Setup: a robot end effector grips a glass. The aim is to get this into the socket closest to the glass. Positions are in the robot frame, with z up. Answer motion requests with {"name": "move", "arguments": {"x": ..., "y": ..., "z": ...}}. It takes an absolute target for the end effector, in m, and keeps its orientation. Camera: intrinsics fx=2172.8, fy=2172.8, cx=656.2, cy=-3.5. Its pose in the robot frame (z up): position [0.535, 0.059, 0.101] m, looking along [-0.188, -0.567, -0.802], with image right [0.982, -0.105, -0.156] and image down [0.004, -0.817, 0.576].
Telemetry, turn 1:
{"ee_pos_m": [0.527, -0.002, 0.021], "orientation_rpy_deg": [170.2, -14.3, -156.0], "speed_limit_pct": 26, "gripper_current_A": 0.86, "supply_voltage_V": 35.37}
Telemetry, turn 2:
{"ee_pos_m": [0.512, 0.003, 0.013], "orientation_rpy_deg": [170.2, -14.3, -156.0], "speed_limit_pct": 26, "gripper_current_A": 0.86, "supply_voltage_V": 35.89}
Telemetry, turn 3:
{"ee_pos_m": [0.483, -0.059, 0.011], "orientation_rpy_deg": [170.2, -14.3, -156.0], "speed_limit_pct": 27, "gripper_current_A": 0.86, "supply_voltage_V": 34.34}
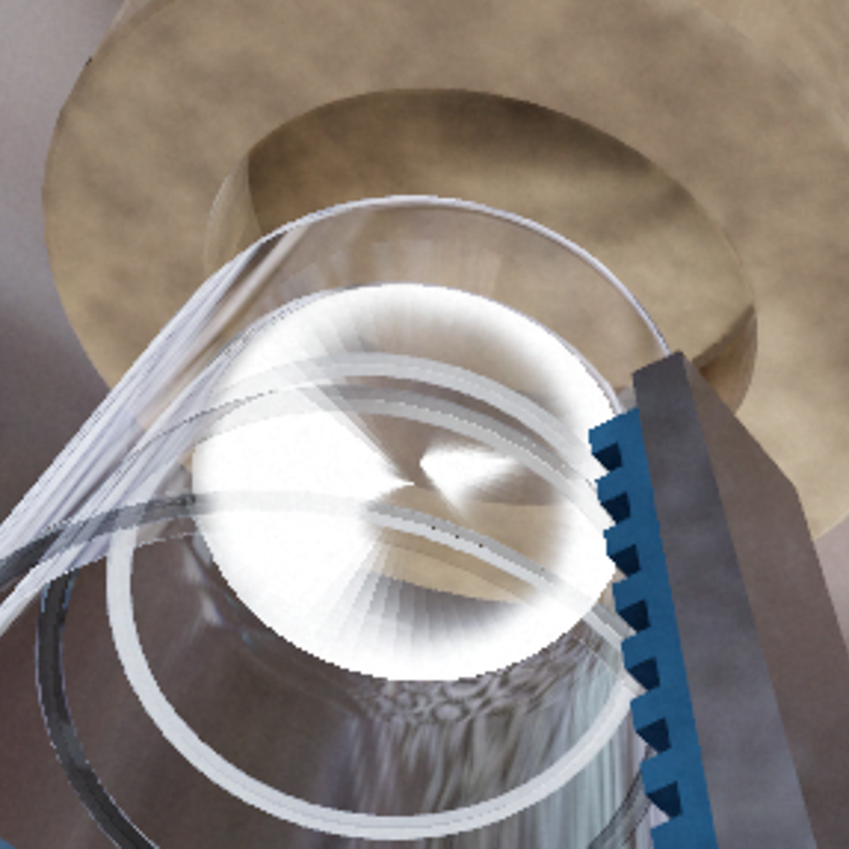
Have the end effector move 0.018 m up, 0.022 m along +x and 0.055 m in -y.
{"name": "move", "arguments": {"x": 0.505, "y": -0.114, "z": 0.029}}

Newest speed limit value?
27%

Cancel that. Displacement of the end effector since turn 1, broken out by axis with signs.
[-0.044, -0.057, -0.010]

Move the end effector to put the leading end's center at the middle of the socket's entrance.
{"name": "move", "arguments": {"x": 0.485, "y": -0.055, "z": -0.001}}
